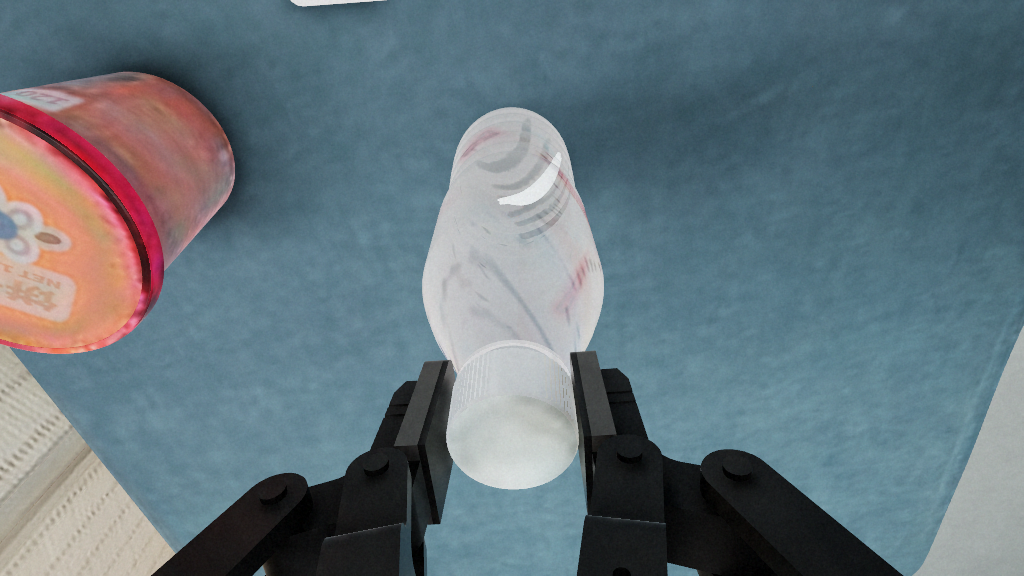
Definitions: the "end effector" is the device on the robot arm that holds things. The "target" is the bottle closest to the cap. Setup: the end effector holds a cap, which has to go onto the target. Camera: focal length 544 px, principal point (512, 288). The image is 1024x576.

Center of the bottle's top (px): (513, 391)
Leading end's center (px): (513, 396)
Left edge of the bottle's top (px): (454, 391)
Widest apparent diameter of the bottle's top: 117 px
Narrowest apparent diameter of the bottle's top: 88 px
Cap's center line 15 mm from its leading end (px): (512, 437)
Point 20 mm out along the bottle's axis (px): (514, 448)
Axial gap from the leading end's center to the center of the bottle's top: 2.0 mm
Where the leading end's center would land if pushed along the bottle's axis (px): (513, 391)
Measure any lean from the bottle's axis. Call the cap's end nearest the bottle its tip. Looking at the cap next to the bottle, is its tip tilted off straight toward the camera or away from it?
Its tip is tilted off away from the camera.
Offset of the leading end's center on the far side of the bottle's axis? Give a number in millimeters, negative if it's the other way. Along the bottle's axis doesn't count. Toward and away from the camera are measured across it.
0.2
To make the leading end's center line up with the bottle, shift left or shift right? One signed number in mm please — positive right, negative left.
0.1
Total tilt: 3 degrees
